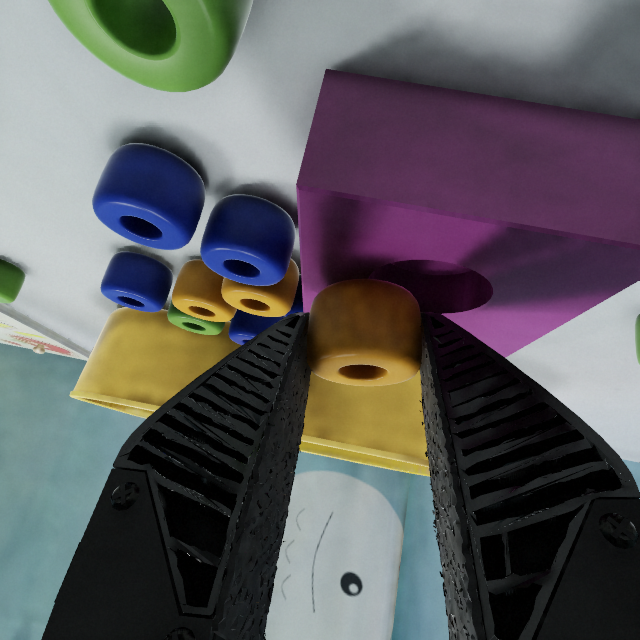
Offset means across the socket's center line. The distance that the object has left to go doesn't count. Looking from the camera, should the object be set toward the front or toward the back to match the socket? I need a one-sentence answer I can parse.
It should be set toward the front.

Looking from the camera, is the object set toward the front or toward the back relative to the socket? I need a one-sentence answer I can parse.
It is set toward the back.

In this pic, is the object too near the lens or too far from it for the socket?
Too far

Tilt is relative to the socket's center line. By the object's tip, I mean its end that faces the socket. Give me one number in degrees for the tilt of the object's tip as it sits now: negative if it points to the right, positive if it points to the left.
+8°

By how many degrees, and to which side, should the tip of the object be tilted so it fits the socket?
8° to the right

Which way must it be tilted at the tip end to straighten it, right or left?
right

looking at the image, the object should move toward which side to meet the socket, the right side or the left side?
the right side

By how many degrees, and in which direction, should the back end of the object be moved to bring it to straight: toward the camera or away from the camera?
4°, away from the camera
